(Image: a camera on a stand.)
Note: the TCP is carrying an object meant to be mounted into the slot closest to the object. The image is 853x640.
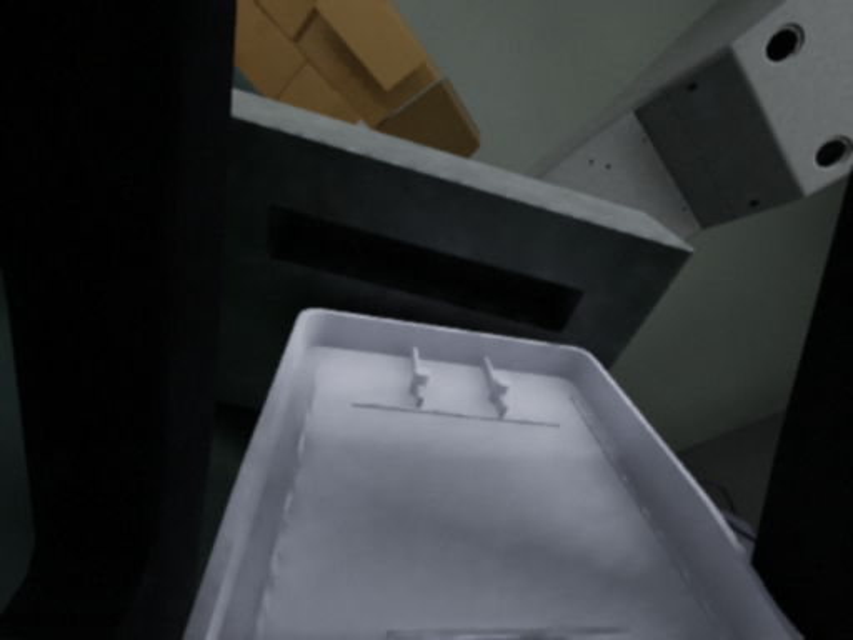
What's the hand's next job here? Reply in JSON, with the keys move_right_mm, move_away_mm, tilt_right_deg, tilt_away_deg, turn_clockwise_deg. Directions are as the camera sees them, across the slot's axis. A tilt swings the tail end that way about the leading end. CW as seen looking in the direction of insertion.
{"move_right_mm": -6.4, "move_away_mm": -15.5, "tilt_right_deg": -9, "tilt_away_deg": 3, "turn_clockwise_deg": 2}
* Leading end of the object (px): [451, 345]
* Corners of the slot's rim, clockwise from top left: [268, 204], [585, 291], [561, 333], [266, 256]
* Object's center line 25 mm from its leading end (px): [473, 424]
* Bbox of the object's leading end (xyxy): [302, 305, 585, 377]
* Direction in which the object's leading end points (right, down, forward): [-0.10, -0.50, 0.86]
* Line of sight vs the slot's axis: 27 degrees
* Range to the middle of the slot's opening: 8.5 cm
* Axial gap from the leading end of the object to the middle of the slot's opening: 5.0 mm
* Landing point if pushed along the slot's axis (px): [451, 332]
